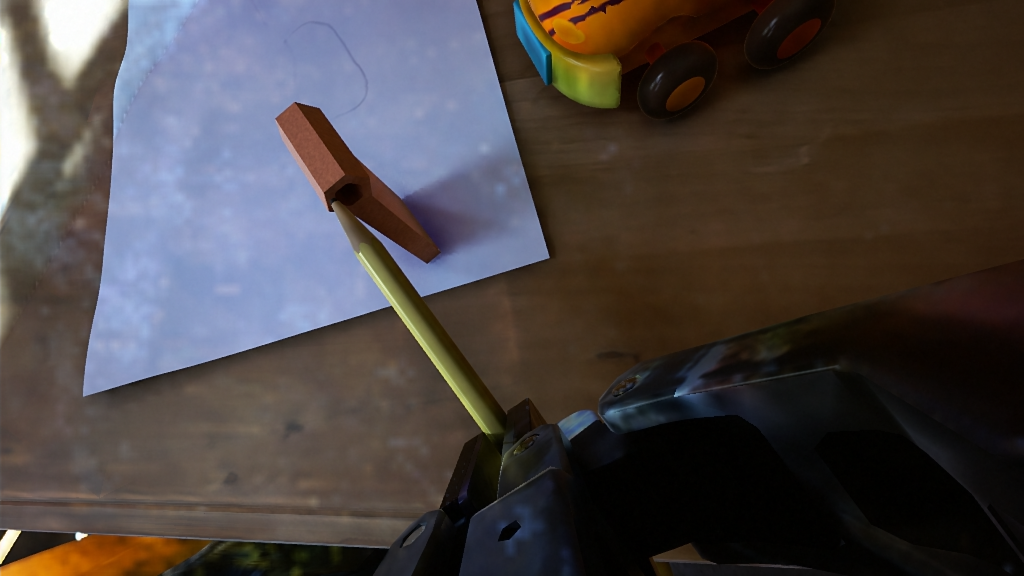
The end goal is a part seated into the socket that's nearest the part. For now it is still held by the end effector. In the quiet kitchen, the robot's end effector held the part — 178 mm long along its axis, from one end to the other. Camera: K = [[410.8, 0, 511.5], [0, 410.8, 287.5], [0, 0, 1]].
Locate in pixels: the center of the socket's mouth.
[349, 194]

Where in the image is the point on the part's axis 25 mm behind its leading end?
[386, 273]

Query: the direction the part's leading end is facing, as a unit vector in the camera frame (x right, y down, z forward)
[-0.59, -0.80, 0.03]

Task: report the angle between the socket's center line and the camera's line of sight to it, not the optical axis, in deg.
47

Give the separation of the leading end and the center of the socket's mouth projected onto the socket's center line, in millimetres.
1.5

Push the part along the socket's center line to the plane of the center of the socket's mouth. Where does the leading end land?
[329, 194]

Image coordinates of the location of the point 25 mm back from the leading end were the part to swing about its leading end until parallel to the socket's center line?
[375, 264]

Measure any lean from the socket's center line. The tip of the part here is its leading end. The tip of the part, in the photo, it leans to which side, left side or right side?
left

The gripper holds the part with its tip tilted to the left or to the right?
The tip is tilted to the left.

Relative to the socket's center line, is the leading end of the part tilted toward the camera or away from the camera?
Toward

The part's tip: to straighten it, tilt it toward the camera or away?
Away, by 19°.

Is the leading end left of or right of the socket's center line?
Left

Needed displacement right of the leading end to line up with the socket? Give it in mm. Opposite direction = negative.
+4.4

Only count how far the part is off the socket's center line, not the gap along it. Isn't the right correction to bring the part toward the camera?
No

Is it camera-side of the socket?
Yes.
